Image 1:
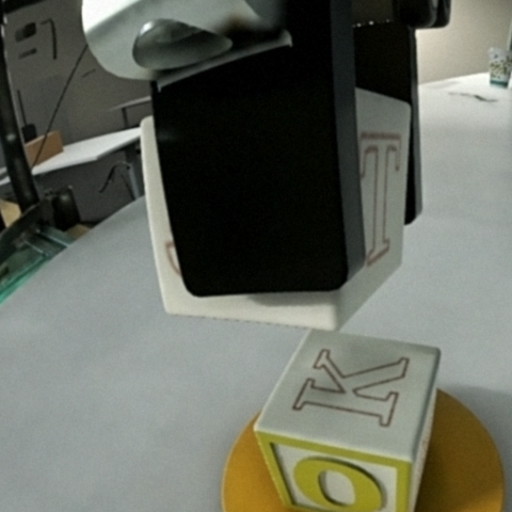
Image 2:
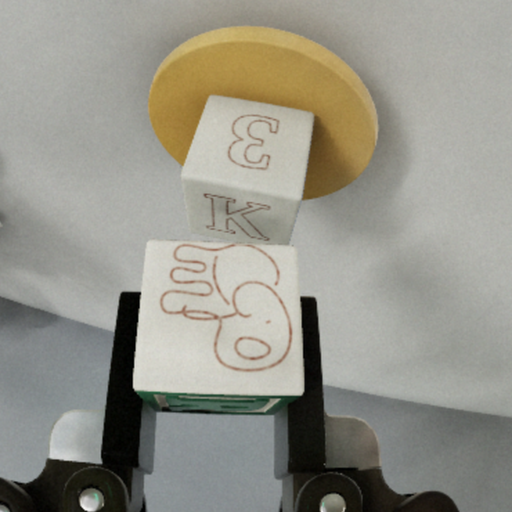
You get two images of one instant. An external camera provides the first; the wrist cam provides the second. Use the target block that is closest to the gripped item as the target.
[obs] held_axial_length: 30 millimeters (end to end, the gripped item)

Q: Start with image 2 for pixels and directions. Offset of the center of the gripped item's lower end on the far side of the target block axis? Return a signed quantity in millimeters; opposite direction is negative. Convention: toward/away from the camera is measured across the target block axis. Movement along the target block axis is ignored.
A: -9.7
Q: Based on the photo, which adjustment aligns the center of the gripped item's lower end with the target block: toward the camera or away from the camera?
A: Away
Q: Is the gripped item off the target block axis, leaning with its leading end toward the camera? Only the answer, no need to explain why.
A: No
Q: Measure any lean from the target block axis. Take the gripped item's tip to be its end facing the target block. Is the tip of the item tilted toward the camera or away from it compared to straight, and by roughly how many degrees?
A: Away from the camera, 4°
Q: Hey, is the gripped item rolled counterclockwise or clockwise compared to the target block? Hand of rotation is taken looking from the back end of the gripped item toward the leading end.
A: Clockwise
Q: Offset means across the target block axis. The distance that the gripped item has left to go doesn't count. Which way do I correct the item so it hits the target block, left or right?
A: right
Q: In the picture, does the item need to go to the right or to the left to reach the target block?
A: It needs to go to the right.
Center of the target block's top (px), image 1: (353, 382)
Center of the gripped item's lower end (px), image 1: (291, 286)
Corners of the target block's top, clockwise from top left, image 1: (308, 324), (443, 345), (415, 462), (249, 428)
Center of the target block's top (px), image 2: (238, 218)
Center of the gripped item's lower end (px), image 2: (219, 272)
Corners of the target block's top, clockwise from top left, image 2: (178, 175), (302, 199), (286, 254), (187, 233)
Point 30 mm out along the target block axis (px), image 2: (211, 323)
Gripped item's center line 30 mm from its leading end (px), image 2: (215, 405)
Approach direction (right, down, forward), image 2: [0.24, -0.88, 0.40]
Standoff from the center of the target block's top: 20.5 mm
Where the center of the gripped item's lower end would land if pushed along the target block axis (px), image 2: (238, 198)
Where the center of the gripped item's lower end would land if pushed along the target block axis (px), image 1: (305, 375)
